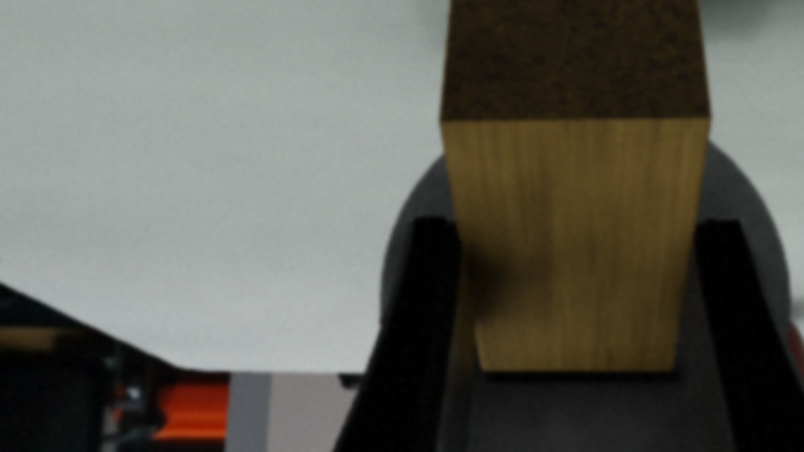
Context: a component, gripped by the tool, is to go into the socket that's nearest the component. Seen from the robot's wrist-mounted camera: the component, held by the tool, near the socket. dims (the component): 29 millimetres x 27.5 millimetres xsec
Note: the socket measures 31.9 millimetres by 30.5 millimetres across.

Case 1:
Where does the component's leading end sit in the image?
(575, 291)
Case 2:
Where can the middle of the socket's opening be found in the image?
(582, 289)
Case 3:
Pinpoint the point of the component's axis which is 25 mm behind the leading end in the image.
(575, 198)
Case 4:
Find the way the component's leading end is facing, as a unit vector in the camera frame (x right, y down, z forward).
[0.06, 0.59, 0.80]
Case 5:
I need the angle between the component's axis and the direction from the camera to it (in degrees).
31°
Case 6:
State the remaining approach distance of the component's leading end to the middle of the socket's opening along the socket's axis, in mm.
Unclear from nearly end-on: probably 0 to 17 mm. A side view would help.
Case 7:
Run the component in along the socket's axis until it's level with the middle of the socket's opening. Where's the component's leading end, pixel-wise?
(576, 300)
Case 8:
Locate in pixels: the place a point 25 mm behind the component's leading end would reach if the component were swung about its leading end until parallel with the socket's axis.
(575, 257)
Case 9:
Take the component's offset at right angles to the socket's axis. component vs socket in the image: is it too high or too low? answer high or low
low
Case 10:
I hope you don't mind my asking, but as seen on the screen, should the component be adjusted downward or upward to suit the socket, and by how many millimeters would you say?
Upward, 2 mm
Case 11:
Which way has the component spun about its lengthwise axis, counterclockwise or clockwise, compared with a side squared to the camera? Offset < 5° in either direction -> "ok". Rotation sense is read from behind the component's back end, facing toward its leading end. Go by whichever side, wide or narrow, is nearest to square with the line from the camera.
ok
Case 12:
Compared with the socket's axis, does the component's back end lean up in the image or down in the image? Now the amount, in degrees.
Up, 20°
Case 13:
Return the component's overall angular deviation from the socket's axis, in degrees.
20°
